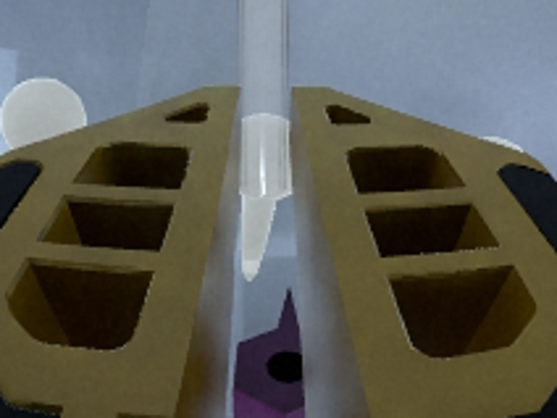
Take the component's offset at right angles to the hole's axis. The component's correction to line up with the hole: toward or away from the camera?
Toward

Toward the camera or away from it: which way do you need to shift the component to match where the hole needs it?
Toward

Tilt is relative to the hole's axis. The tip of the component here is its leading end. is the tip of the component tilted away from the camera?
no

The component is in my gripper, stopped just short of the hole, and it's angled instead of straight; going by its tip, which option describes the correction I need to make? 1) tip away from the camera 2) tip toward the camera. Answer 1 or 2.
1

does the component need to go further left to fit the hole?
no

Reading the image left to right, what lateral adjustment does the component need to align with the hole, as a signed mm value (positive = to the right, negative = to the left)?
+5.5 mm

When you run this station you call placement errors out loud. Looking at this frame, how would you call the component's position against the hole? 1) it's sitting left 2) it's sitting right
1
